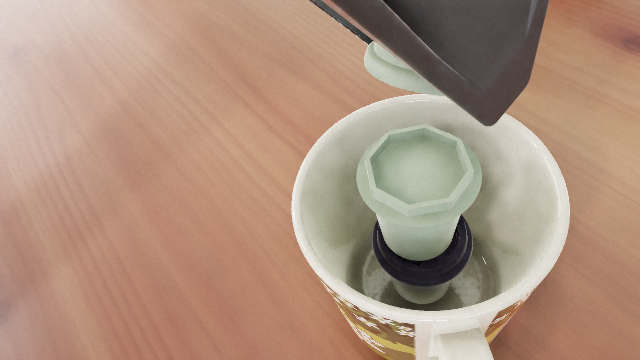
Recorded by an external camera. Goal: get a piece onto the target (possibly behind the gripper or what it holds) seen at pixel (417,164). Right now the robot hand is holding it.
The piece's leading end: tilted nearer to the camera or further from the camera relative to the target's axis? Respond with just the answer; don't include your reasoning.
Nearer
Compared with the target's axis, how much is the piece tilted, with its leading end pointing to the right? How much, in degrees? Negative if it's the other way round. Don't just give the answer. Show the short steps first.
Leading end at (440, 64)
10 mm back along its center line: (447, 21)
If it were straight, that would be at (442, 28)
The difference has a component of 5.0 px to the right
At about 4.72 px/mm, that's 5.0 / 4.72 = 1.1 mm
Its top leans asin(1.1 / 10) = 6° that way, so its leading end points to the left
So: -6
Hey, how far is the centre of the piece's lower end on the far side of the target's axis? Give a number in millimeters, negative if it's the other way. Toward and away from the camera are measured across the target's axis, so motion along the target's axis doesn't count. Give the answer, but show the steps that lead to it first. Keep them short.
Leading end at (440, 64), target at (417, 164)
Gap along the axis ≈ 29.7 mm
Pushed straight on, it lands at (436, 144)
Its miss has a component of 19.6 px further from the camera
Scale that way ≈ 2.75 px/mm
Offset = 19.6 / 2.75 = 7.1 mm
So: 7.1
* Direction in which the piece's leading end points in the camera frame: [0.01, 0.82, 0.57]
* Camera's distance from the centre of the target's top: 12.8 cm
